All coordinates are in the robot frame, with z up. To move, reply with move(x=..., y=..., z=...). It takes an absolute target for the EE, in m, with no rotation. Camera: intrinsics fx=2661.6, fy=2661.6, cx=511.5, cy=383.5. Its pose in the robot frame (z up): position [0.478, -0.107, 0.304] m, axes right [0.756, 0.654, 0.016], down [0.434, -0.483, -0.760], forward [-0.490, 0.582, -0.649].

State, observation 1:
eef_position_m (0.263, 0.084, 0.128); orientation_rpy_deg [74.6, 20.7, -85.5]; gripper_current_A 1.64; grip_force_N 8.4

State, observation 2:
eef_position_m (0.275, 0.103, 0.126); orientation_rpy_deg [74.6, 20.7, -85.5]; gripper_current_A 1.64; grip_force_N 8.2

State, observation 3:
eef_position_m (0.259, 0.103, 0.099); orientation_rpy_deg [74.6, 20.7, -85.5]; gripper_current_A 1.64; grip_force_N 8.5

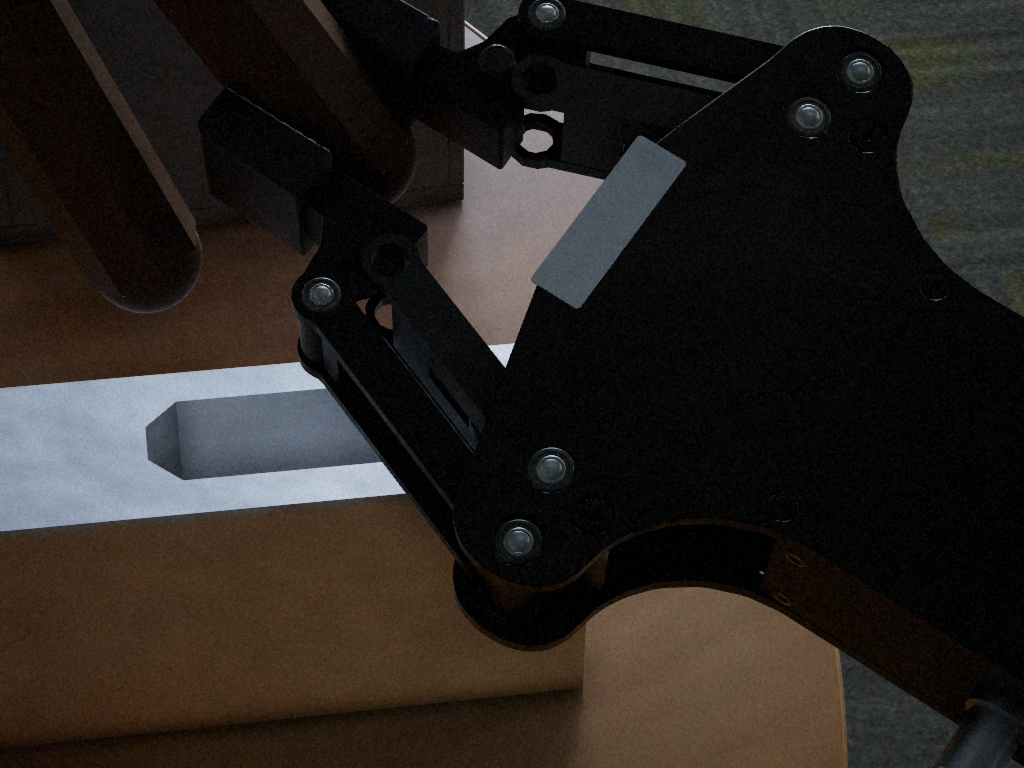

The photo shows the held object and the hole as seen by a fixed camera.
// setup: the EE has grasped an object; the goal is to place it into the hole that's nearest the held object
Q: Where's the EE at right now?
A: (0.259, 0.103, 0.099)
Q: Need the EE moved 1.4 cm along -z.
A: move(x=0.259, y=0.103, z=0.085)
